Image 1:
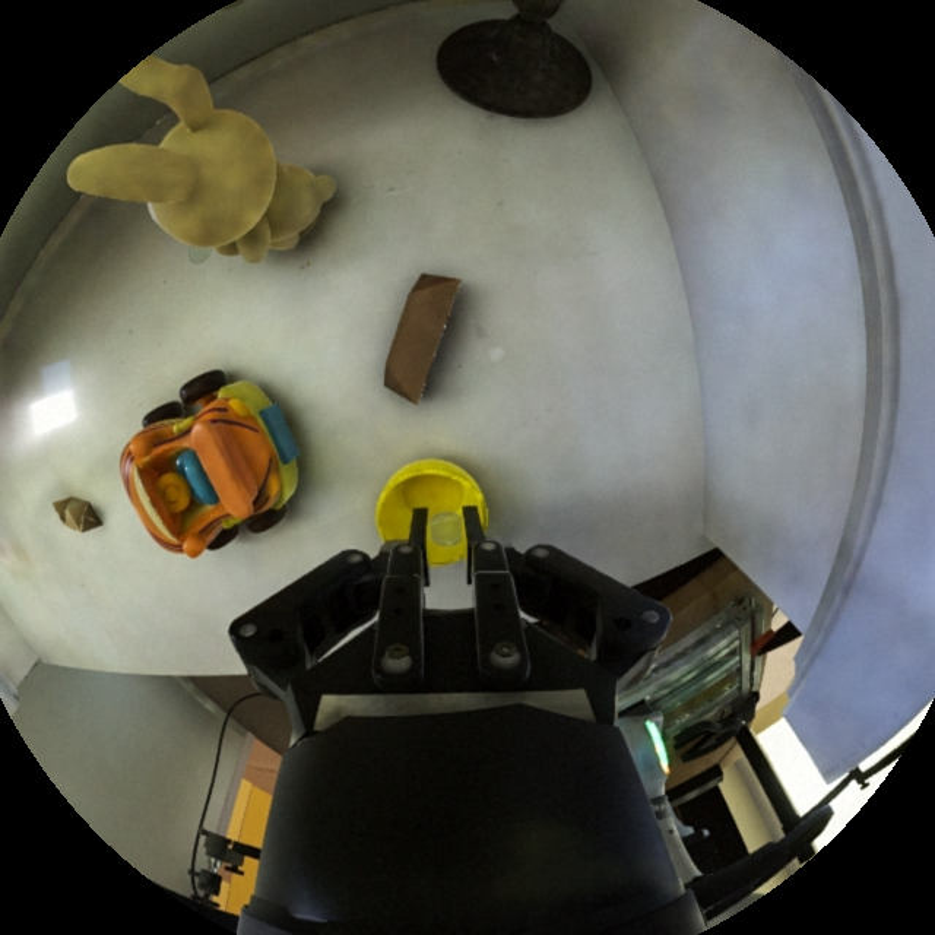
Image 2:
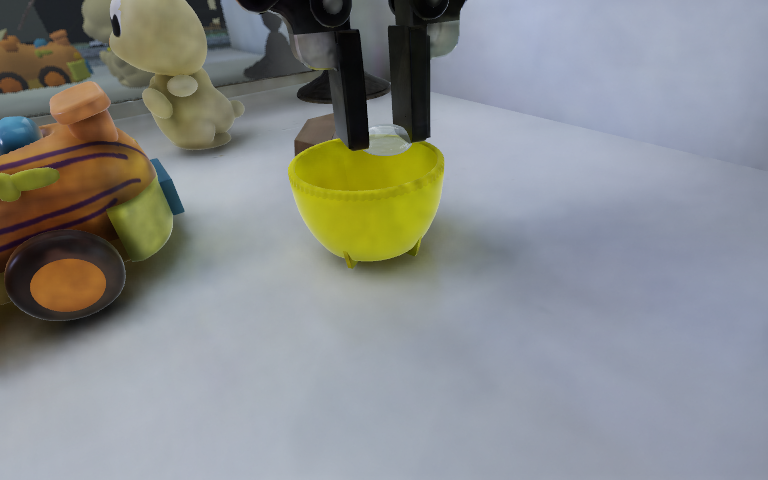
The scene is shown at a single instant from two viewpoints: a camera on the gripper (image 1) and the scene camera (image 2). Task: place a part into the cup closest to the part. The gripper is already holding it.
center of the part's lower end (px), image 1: [446, 526]
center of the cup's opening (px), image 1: [431, 522]
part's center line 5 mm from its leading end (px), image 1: [447, 532]
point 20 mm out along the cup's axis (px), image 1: [430, 544]
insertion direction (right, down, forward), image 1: [-0.06, -0.37, 0.93]
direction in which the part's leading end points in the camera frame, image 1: [-0.07, -0.44, 0.89]
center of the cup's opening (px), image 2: [365, 158]
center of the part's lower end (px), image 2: [385, 146]
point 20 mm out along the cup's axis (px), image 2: [361, 103]
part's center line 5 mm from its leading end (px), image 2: [385, 133]
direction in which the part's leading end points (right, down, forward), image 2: [0.03, 0.79, 0.61]
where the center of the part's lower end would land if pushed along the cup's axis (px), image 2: [386, 155]
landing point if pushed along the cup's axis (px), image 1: [446, 522]
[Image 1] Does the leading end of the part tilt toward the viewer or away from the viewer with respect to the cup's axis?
toward
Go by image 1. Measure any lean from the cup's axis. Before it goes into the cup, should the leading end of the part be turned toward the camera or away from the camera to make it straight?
away
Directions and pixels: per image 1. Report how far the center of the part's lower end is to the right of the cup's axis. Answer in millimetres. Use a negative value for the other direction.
+7.8
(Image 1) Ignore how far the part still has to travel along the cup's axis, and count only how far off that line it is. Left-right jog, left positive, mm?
7.8 mm
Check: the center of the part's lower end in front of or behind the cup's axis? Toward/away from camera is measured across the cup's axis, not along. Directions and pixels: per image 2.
behind
